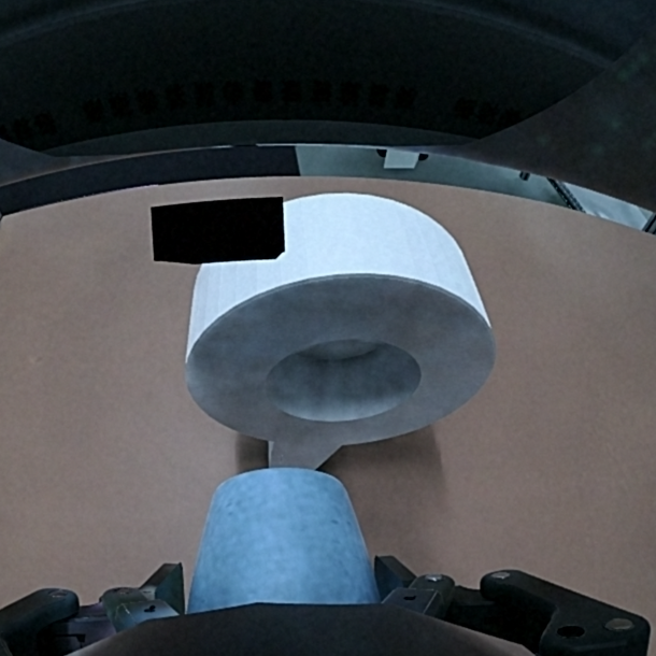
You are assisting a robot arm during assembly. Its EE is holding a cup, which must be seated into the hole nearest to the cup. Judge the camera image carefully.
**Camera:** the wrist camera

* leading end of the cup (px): (279, 495)
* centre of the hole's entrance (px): (343, 386)
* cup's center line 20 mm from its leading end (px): (281, 543)
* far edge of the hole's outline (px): (341, 420)
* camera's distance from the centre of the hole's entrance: 19.4 cm
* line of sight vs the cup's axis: 67 deg
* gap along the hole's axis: 49 mm
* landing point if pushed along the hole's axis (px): (277, 388)
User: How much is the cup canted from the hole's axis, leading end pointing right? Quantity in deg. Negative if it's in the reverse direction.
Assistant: -2
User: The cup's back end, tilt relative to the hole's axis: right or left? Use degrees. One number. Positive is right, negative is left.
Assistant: 2
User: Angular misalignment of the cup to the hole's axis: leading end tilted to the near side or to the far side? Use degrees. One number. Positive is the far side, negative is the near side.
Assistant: 7
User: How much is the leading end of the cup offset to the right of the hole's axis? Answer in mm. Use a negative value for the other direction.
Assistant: -30
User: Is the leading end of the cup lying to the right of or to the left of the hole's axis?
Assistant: left
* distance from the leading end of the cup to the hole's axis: 30 mm
